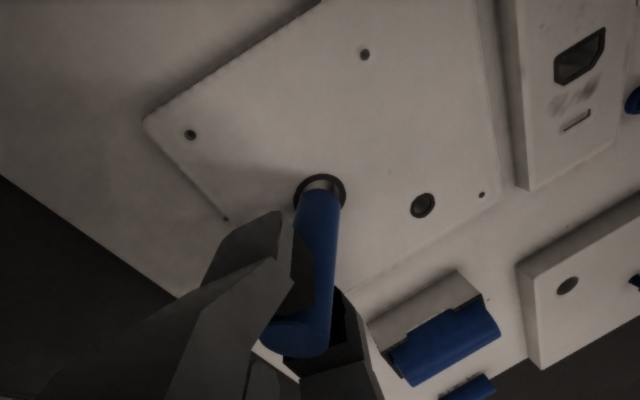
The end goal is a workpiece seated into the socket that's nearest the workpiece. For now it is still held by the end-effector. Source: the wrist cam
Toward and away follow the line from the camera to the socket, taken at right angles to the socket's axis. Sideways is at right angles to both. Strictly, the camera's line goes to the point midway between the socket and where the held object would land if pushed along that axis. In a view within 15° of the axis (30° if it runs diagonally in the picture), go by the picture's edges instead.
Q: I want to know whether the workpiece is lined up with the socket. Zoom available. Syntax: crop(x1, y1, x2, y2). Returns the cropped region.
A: crop(240, 110, 490, 360)
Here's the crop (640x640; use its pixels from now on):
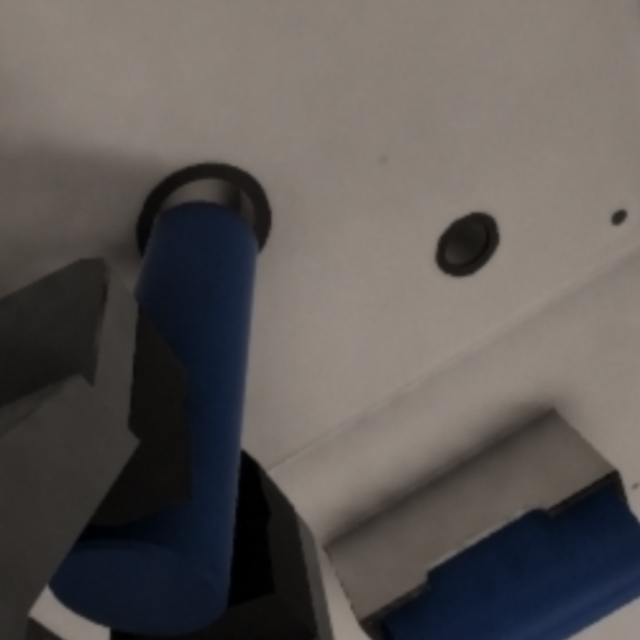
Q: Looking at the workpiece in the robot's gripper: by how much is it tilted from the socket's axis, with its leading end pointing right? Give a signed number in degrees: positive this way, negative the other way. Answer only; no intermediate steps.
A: +22.3
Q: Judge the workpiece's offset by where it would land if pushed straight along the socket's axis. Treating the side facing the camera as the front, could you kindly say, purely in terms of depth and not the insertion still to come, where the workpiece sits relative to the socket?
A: In front of it
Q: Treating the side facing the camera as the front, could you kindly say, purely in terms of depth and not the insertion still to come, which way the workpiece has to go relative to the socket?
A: Toward the back
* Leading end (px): (204, 243)
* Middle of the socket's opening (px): (205, 228)
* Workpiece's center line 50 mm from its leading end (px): (135, 589)
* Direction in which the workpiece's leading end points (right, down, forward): [0.12, -0.58, 0.81]
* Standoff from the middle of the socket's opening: 5 mm
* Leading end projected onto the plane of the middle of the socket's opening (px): (195, 228)
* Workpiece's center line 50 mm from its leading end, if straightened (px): (349, 525)
